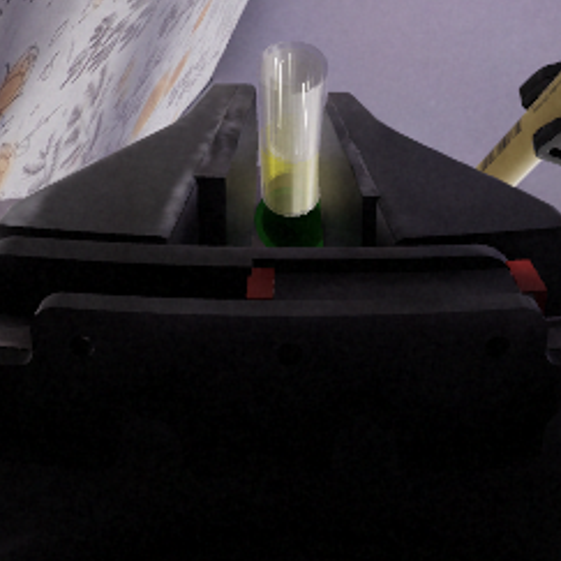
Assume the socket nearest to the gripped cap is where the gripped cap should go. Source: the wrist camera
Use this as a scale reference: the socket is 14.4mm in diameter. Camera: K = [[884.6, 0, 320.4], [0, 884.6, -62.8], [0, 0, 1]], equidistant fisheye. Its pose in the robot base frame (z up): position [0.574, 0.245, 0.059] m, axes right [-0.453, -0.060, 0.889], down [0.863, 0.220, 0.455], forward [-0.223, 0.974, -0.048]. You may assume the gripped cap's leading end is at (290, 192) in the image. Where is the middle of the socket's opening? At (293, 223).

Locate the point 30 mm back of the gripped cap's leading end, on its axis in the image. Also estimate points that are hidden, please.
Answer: (291, 99)

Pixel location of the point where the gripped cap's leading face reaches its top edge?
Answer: (291, 169)

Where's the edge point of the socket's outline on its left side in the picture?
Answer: (261, 219)

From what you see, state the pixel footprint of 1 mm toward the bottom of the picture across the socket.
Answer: 4.1

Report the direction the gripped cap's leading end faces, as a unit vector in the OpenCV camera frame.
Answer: [-0.03, 0.79, 0.62]

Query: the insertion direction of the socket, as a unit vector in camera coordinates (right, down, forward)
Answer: [-0.29, 0.64, 0.72]

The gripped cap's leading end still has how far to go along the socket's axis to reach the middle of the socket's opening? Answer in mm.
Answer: 9.5 mm

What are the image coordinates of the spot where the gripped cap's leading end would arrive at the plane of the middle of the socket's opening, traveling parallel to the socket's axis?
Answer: (279, 210)

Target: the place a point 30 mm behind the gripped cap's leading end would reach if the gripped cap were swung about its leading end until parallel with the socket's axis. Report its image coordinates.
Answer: (333, 126)

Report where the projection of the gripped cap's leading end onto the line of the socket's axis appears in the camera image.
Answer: (305, 206)

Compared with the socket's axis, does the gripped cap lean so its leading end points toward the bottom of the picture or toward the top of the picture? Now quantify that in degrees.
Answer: Down, 10°

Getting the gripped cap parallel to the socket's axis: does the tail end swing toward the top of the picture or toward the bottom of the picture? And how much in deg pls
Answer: Down, 10°

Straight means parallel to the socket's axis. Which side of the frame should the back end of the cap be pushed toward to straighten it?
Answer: Right

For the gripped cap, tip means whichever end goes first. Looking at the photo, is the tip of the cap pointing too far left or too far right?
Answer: It's pointing too far right.

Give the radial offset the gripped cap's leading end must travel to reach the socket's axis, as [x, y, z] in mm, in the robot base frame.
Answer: [1.1, -0.7, 4.1]

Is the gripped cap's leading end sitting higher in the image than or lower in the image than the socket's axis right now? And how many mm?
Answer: Higher, 2.7 mm

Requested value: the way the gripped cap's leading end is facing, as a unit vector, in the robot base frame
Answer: [0.56, 0.77, 0.30]
